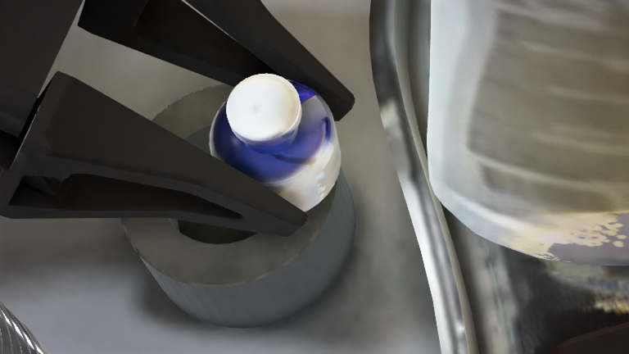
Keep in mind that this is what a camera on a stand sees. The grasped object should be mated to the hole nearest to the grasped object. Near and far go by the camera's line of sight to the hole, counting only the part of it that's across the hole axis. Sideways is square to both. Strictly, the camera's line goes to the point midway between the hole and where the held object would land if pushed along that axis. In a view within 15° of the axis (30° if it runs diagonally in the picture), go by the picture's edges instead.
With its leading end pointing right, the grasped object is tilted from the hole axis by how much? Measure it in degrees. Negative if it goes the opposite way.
-3
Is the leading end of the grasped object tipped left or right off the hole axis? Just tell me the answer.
Left
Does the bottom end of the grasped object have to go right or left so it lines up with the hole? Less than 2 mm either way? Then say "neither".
Left
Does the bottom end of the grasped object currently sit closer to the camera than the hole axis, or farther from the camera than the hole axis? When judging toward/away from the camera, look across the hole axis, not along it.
Closer
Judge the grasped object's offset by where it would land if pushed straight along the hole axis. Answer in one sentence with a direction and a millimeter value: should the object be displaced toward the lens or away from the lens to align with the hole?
It should be displaced 12.5 mm away from the lens.
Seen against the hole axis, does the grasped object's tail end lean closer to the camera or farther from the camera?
Closer
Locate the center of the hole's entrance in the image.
(225, 181)
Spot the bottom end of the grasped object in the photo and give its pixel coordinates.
(279, 161)
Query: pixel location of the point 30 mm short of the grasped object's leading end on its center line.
(263, 113)
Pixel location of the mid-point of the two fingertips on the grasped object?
(324, 168)
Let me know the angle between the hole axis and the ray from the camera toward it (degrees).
29°
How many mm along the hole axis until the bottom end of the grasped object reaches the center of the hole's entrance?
19.6 mm
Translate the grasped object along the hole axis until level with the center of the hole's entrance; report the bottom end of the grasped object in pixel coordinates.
(294, 192)
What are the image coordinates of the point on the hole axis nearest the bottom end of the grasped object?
(209, 150)
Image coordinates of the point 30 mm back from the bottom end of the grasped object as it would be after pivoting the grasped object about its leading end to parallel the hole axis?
(255, 109)
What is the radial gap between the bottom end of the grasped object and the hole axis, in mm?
19.8 mm
